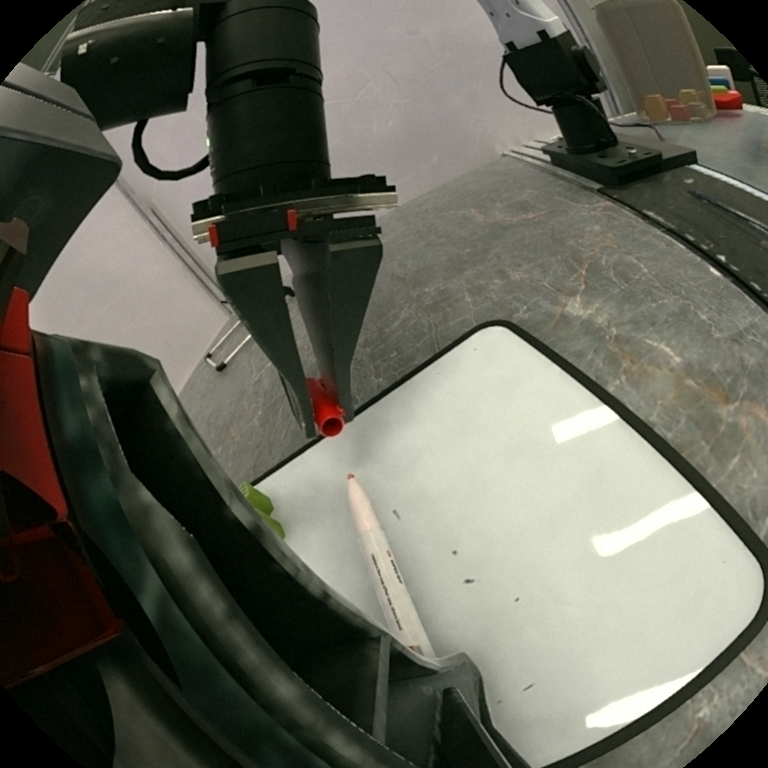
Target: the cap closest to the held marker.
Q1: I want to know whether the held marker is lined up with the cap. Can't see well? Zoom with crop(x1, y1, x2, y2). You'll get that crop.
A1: crop(290, 370, 450, 530)
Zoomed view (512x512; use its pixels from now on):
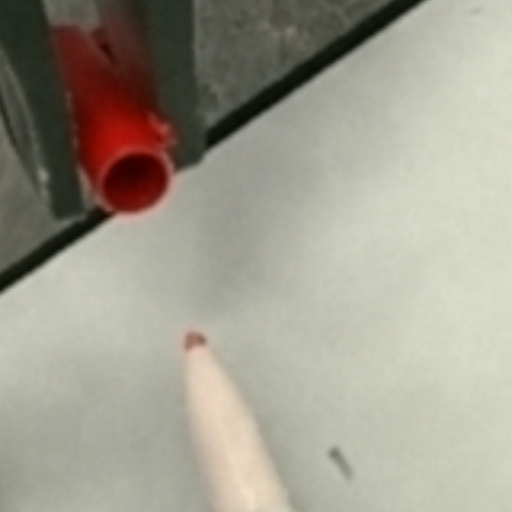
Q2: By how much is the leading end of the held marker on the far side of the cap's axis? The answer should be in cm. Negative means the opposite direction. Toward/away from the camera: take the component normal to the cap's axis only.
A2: 2.3
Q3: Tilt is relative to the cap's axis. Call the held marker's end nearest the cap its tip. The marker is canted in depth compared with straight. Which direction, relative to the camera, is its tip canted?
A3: Toward the camera
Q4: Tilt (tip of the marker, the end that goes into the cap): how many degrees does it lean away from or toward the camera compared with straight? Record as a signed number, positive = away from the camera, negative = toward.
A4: -5.4°
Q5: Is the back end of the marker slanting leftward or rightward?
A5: It slants leftward.
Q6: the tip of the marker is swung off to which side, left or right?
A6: right
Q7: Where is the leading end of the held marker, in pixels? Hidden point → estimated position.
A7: (191, 332)
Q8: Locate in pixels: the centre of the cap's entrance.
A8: (134, 181)
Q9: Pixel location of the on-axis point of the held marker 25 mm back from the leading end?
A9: (241, 478)
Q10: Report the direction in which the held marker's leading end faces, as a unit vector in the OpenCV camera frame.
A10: [-0.31, -0.54, 0.78]
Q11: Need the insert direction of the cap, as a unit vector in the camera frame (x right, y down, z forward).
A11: [-0.42, -0.41, 0.81]
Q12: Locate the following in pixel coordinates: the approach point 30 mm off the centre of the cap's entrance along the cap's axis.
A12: (217, 324)
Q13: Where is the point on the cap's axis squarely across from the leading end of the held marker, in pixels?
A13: (147, 203)
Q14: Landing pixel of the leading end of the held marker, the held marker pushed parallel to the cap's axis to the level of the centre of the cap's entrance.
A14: (178, 309)
